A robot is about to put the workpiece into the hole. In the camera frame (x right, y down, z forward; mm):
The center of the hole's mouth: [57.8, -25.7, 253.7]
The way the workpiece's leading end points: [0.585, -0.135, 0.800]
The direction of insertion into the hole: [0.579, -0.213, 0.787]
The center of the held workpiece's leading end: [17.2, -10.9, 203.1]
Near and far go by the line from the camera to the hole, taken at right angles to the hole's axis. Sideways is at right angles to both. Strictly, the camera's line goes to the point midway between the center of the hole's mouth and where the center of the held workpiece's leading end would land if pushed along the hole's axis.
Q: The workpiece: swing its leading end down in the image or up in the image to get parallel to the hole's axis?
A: up
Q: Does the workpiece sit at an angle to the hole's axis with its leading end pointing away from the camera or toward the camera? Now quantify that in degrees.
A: away, 1°
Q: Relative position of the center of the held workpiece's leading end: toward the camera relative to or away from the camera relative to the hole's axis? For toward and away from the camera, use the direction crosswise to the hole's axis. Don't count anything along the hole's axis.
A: away
